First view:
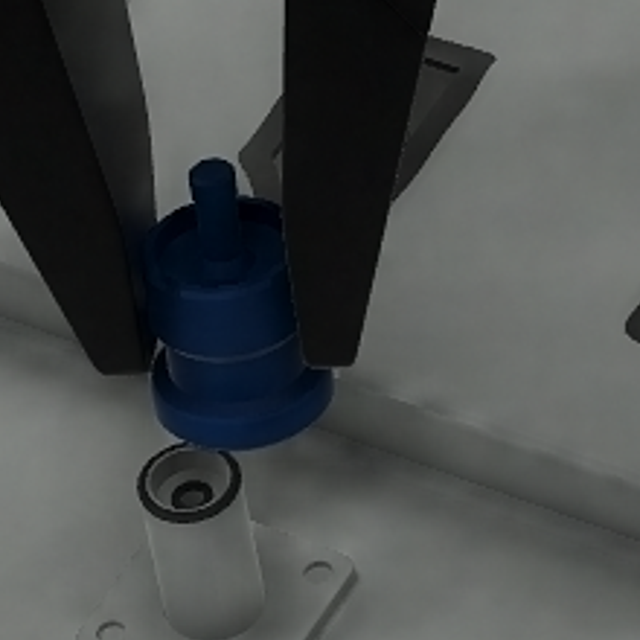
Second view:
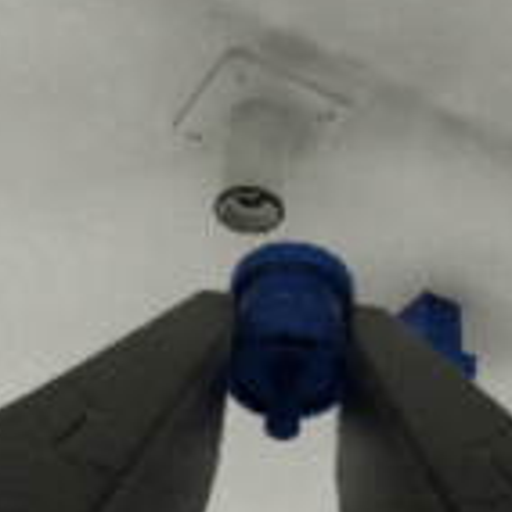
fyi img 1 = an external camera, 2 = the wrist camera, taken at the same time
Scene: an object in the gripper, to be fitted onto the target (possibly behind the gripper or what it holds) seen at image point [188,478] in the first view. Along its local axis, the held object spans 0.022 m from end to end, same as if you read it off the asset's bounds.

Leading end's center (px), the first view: x=244, y=398
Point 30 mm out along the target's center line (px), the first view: x=134, y=226
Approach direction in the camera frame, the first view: [0.13, 0.63, 0.76]
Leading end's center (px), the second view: x=292, y=286
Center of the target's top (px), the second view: x=248, y=213
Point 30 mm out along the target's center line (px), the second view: x=223, y=428
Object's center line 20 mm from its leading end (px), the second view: x=281, y=414
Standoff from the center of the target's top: 10.1 mm
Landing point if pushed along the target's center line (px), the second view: x=297, y=220
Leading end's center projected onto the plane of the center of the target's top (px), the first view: x=261, y=481
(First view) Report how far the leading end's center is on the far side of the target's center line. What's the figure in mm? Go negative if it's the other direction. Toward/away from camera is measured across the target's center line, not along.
-1.9
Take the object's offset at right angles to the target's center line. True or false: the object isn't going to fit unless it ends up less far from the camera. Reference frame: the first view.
False
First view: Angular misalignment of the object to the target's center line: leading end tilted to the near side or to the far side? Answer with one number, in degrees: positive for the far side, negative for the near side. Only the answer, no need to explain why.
-11
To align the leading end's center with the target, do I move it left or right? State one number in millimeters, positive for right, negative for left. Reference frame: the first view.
-5.7
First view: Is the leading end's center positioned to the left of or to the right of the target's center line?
Right
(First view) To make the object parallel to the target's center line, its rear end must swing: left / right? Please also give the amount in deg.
Left, 2°
